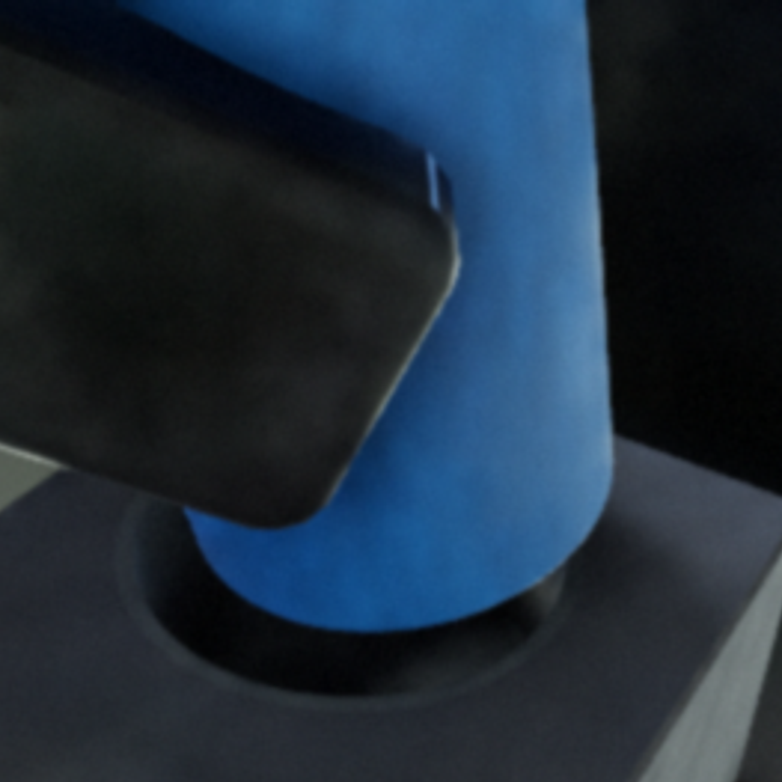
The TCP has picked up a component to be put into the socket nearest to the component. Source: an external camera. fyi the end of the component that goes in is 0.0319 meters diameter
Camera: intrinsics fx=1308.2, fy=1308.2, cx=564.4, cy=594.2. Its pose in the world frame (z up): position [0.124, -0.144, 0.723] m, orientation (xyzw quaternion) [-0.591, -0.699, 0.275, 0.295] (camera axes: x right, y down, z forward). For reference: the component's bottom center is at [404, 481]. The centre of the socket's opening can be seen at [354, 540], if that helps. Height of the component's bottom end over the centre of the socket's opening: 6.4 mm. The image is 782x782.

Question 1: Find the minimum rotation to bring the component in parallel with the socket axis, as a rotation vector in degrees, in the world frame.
[-10, -5, 0]
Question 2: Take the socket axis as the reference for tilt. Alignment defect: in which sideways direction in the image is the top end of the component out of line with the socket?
Left
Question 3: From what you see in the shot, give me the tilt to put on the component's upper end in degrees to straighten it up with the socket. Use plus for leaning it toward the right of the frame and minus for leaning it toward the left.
11°
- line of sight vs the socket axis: 50°
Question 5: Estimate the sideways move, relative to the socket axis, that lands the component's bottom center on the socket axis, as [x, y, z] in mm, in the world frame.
[0.2, -3.9, 0.0]
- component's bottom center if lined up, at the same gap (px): [352, 475]
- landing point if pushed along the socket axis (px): [404, 546]
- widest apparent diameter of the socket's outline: 434 px
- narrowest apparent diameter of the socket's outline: 278 px
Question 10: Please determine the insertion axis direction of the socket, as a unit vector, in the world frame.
[0.00, 0.00, -1.00]
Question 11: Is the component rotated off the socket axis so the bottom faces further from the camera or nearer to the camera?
further
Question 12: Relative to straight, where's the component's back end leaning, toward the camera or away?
It's leaning toward the camera.
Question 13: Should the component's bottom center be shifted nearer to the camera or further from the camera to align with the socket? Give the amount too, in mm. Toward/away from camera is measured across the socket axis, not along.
0.7 mm further
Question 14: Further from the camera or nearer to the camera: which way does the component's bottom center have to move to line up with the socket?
further
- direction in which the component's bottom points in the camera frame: [0.09, 0.69, 0.72]
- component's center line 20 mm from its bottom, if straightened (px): [405, 234]
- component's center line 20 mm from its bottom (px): [347, 245]
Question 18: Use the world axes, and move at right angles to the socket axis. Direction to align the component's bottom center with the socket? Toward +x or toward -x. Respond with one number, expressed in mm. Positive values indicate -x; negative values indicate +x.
-0.2
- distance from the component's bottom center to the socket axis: 3.9 mm
